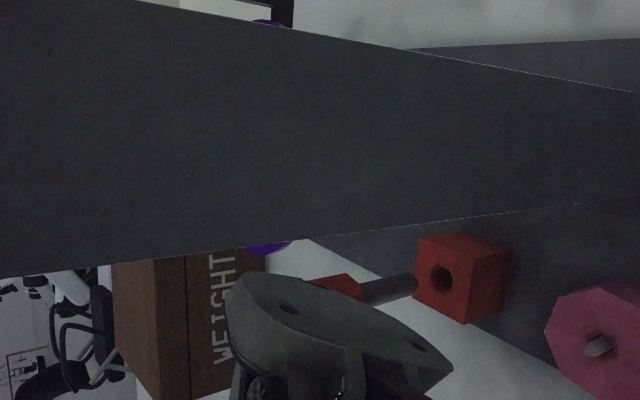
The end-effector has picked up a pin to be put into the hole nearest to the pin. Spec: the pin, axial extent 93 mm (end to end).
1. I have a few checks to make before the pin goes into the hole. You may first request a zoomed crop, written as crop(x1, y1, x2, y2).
crop(320, 210, 450, 340)
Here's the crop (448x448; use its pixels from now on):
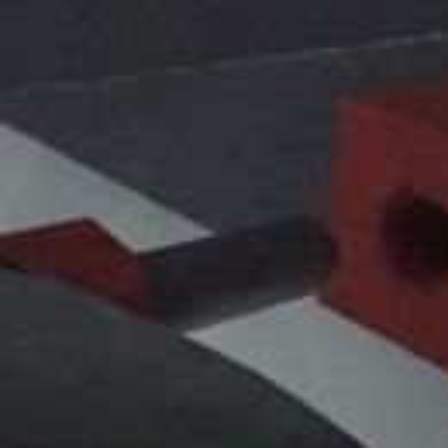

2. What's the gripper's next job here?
Tilt the pin's back end 12.8° away from the camera, pivoting on its leading end. Shift the pin 2 mm down in the image and 2 mm towards the camera. Then guide it straight in.
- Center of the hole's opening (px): (415, 240)
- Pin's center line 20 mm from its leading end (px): (232, 273)
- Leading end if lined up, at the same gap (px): (332, 260)
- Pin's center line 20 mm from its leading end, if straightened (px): (205, 277)
